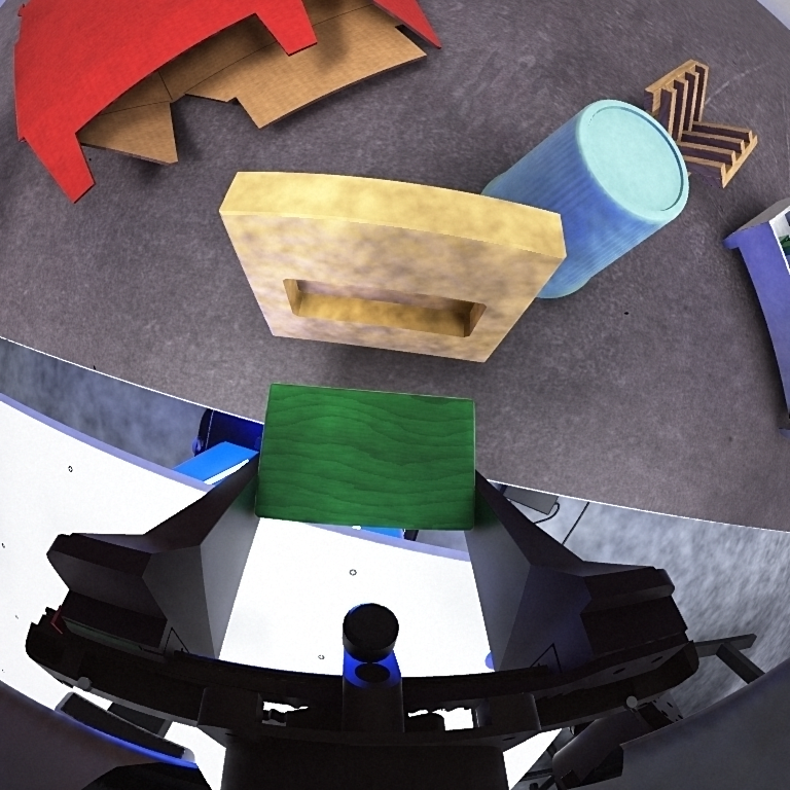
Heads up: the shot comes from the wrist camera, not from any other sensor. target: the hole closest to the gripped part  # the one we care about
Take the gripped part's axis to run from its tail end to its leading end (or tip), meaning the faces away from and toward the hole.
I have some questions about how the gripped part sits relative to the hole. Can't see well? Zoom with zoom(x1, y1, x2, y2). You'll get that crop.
zoom(170, 180, 610, 620)
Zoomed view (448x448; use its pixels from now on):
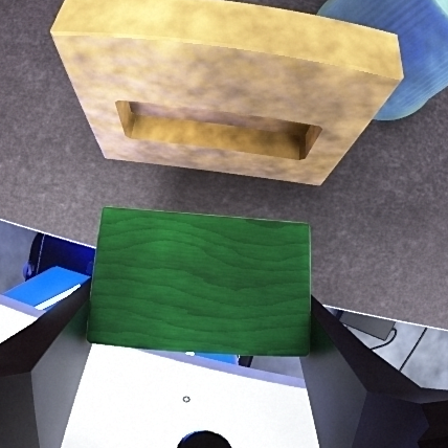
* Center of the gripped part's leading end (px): x=205, y=225
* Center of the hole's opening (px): x=216, y=131
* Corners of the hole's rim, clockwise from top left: x=114, y=99, x=324, y=126, x=303, y=160, x=125, y=138
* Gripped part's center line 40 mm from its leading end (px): x=198, y=335
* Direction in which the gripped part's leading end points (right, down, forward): [0.05, -0.94, 0.33]
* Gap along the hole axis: 34.0 mm
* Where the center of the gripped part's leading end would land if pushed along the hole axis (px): x=216, y=142
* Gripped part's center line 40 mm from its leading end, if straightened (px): x=191, y=335
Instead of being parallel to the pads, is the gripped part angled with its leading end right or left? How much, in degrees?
Left, 0.2°
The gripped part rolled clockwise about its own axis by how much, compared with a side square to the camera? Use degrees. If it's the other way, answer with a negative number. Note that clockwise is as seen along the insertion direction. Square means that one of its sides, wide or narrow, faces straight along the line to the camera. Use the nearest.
2.3
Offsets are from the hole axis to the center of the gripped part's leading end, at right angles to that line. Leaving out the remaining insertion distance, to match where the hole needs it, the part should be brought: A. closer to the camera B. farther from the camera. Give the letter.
A
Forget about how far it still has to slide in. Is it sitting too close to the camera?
No
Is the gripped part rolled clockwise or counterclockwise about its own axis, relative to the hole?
Clockwise
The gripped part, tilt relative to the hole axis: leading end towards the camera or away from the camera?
Away
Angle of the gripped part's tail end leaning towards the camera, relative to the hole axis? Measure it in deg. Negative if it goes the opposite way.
2.2
